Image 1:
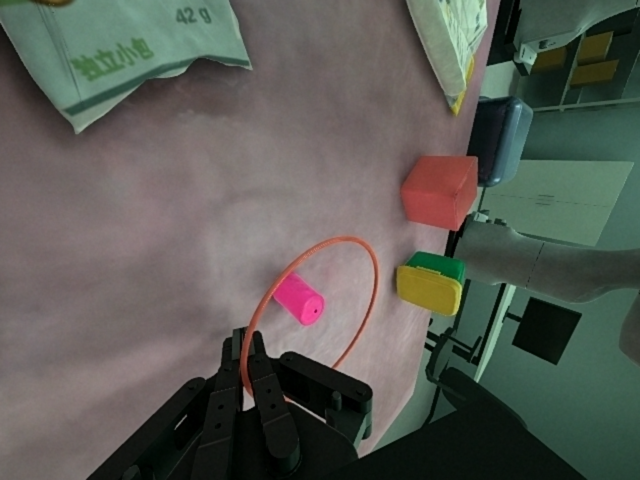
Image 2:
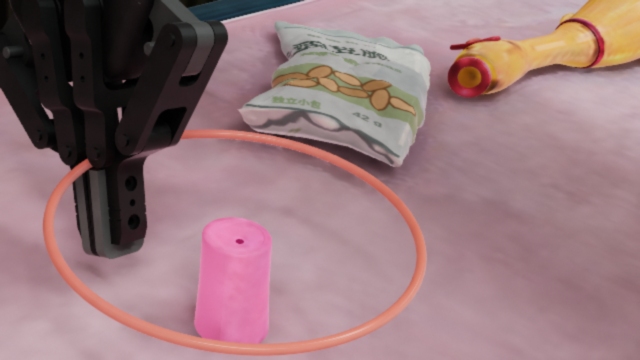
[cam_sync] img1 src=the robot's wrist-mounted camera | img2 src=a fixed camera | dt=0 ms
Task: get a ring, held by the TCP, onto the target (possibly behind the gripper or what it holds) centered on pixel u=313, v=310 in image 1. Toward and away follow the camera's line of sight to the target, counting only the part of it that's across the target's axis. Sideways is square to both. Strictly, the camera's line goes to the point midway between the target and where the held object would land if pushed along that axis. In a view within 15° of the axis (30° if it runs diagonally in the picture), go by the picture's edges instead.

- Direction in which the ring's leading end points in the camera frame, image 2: [-0.15, 0.84, 0.51]
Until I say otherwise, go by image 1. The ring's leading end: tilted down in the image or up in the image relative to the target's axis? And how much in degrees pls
Up, 1 degree
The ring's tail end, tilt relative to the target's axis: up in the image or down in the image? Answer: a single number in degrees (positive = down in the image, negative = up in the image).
1
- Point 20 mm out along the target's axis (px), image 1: [329, 323]
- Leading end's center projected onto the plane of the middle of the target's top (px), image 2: [236, 246]
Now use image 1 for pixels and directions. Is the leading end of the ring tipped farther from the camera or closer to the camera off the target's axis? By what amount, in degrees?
Closer, 2 degrees
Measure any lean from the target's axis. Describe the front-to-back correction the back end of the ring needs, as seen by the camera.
Leaning toward the camera
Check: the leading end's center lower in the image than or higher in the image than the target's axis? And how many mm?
0 mm
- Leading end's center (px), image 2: [239, 229]
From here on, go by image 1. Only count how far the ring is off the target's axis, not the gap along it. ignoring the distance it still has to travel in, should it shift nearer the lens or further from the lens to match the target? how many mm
nearer the lens, 8 mm
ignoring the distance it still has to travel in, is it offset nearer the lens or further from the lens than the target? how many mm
further from the lens, 8 mm
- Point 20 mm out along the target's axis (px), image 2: [244, 191]
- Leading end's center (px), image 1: [323, 319]
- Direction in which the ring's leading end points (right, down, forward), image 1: [-0.68, -0.31, 0.67]
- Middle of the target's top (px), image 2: [237, 235]
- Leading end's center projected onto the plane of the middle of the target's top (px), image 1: [317, 314]
